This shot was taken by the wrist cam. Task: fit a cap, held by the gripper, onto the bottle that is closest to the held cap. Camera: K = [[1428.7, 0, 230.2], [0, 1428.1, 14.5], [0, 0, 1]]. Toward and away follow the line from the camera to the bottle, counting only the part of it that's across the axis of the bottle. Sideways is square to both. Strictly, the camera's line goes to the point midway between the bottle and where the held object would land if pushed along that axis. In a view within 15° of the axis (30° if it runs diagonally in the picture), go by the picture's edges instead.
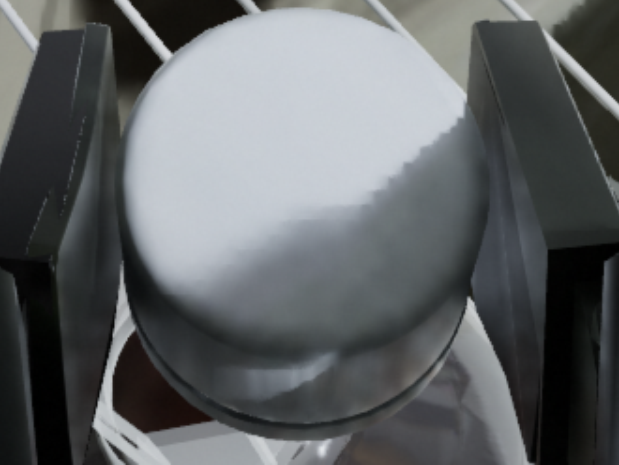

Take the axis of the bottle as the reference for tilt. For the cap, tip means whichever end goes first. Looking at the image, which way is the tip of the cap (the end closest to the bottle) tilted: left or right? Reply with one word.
left

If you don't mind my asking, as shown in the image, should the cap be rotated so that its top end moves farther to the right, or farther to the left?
Its top end should move 7° farther to the left.

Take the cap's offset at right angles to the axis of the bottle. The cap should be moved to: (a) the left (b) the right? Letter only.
a

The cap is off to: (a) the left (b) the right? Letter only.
b
